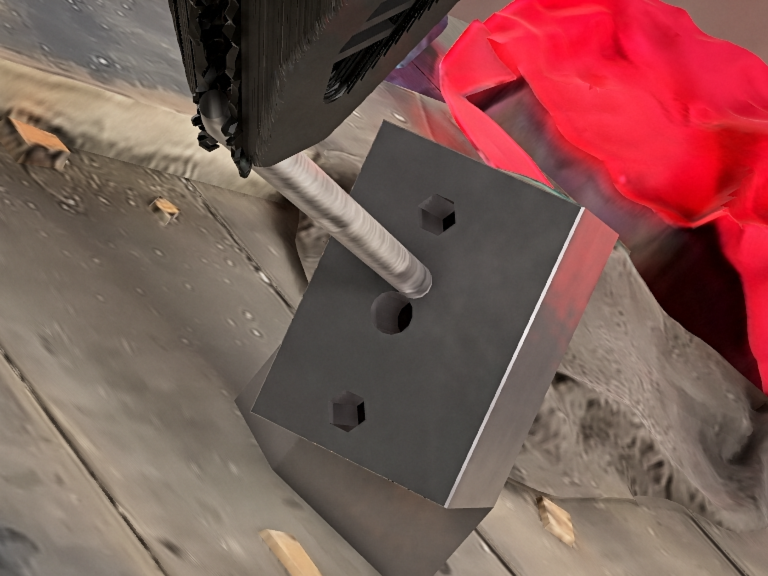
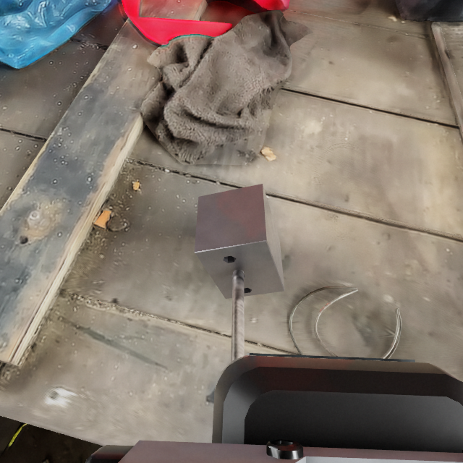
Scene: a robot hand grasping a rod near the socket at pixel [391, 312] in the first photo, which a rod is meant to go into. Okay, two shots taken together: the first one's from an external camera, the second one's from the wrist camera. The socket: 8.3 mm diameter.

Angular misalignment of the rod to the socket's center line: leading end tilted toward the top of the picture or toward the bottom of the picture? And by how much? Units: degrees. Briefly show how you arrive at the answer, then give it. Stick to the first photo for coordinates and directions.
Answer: Leading end at (414, 280)
50 mm back along its center line: (354, 227)
If it were straight, that would be at (342, 251)
The difference has a component of 23.6 px toward the top of the picture
At about 6.02 px/mm, that's 23.6 / 6.02 = 3.9 mm
Its tail end leans asin(3.9 / 50) = 4° that way, so its leading end points toward the bottom of the picture
=> 4 degrees down
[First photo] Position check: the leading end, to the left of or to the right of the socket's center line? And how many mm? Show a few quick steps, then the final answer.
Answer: Leading end at (414, 280), socket at (391, 312)
Gap along the axis ≈ 2.1 mm
Pushed straight in, it lands at (416, 281)
Its miss has a component of 25.5 px right
Scale that way ≈ 5.14 px/mm
Offset = 25.5 / 5.14 = 5.0 mm
=> 5.0 mm right
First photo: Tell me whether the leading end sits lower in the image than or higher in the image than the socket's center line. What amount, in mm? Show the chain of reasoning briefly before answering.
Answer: Leading end at (414, 280), socket at (391, 312)
Gap along the axis ≈ 2.1 mm
Pushed straight in, it lands at (416, 281)
Its miss has a component of 30.2 px toward the top of the picture
Scale that way ≈ 5.28 px/mm
Offset = 30.2 / 5.28 = 5.7 mm
=> 5.7 mm higher
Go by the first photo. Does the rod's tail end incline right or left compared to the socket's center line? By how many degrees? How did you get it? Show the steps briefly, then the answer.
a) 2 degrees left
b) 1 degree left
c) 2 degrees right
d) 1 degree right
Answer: Leading end at (414, 280)
50 mm back along its center line: (354, 227)
If it were straight, that would be at (342, 251)
The difference has a component of 11.7 px right
At about 5.84 px/mm, that's 11.7 / 5.84 = 2.0 mm
Its tail end leans asin(2.0 / 50) = 2° that way, so its leading end points left
=> c
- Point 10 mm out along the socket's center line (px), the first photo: (377, 308)
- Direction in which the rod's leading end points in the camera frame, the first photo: [0.21, 0.17, 0.96]
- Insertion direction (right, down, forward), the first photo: [0.25, 0.09, 0.96]
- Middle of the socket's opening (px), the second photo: (238, 276)
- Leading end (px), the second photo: (238, 272)
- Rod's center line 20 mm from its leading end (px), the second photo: (238, 301)
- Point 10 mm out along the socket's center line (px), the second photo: (238, 290)
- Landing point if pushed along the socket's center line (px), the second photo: (238, 269)
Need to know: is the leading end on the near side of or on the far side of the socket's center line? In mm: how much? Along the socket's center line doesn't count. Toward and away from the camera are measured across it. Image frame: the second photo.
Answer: 7.6 mm to the near side
